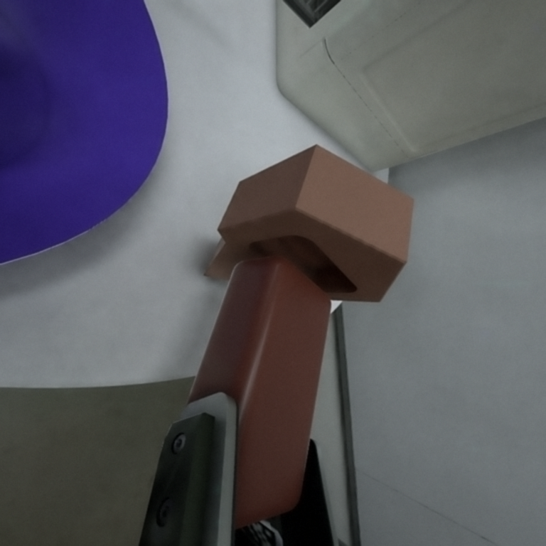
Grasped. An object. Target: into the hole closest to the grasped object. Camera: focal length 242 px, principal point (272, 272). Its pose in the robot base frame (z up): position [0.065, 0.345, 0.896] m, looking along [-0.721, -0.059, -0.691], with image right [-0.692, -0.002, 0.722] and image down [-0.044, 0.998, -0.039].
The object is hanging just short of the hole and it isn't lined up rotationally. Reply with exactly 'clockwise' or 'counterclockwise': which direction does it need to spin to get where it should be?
counterclockwise
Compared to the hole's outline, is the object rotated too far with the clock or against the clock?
with
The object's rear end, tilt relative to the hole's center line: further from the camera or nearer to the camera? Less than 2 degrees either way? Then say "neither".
neither
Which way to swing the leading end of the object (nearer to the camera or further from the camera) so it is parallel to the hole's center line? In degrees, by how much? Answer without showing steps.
Nearer, 1.2 degrees
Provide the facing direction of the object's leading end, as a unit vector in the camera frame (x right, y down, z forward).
[0.25, -0.89, 0.38]
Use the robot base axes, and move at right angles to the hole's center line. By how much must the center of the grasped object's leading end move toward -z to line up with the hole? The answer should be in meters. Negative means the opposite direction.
-0.008
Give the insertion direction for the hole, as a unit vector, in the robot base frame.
[-0.43, -0.90, 0.00]
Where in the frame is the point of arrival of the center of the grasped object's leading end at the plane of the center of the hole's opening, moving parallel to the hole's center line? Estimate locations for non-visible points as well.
(290, 268)
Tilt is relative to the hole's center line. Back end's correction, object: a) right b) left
b
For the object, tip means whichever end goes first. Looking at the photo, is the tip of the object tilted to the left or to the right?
To the left.
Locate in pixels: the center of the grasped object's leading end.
(287, 277)
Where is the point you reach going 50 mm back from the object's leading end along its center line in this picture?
(263, 371)
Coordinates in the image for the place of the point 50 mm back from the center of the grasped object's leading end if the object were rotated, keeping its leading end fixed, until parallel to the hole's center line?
(258, 370)
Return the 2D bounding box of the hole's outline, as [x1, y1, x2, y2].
[242, 232, 362, 293]
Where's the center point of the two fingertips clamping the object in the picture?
(264, 413)
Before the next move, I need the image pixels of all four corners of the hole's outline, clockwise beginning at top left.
(242, 244), (304, 232), (362, 293), (304, 292)
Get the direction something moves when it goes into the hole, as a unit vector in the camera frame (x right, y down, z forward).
[0.30, -0.88, 0.36]
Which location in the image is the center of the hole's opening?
(304, 269)
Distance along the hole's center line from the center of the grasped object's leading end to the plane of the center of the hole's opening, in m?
0.006 m
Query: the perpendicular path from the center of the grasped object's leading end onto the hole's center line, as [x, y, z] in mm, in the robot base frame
[-2.1, 1.0, 8.1]
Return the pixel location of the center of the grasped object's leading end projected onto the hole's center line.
(301, 278)
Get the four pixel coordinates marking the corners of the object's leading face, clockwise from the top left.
(240, 258), (282, 251), (330, 294), (291, 294)
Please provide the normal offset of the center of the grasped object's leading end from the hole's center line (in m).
0.008 m
